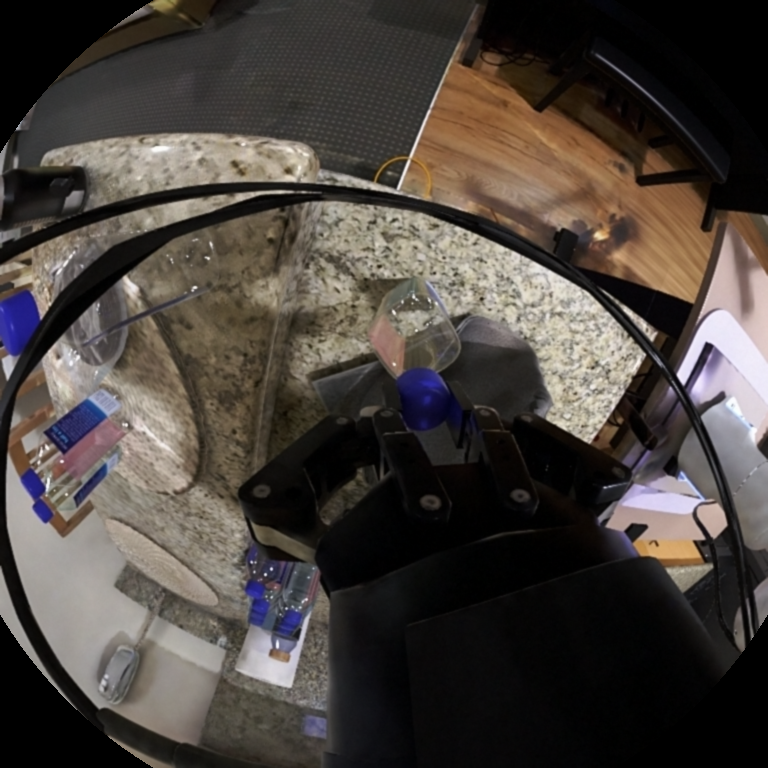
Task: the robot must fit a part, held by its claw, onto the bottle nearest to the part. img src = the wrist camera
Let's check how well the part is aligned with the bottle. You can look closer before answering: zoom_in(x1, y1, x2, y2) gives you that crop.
zoom_in(370, 340, 470, 440)
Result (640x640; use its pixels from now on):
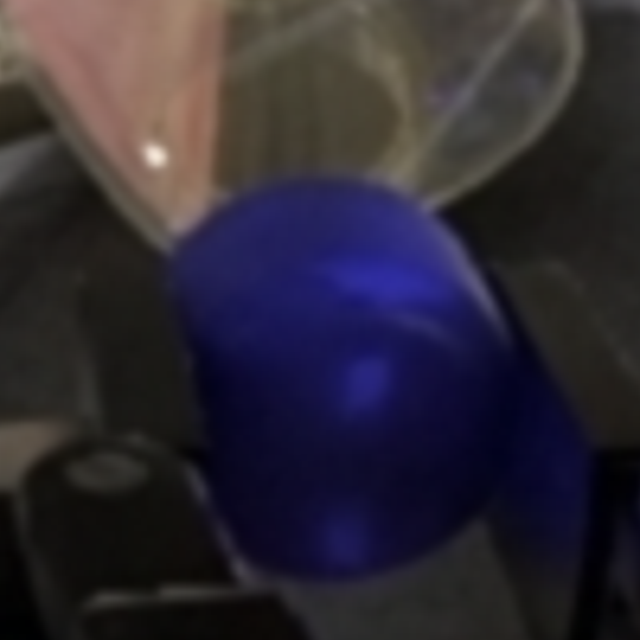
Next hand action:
Swing the part's rear end 9° to the left, pivoting on its leading end. Shift the part 2.6 mm to the left and 8.3 mm toward the viewer. Then guide it straight on.
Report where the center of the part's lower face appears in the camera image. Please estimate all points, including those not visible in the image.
x=311, y=338
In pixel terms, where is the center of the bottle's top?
x=283, y=168
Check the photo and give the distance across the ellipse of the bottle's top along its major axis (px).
266 px
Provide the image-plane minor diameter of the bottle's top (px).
242 px
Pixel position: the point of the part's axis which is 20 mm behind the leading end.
x=352, y=448
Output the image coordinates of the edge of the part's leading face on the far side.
x=310, y=488
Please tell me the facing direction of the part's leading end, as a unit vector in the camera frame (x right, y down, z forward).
[-0.07, -0.42, 0.91]
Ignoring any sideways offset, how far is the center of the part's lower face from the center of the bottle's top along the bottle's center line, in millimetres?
18.9 mm
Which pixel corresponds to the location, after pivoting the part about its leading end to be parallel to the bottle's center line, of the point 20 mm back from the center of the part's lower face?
x=311, y=456
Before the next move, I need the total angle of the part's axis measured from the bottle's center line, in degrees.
10°
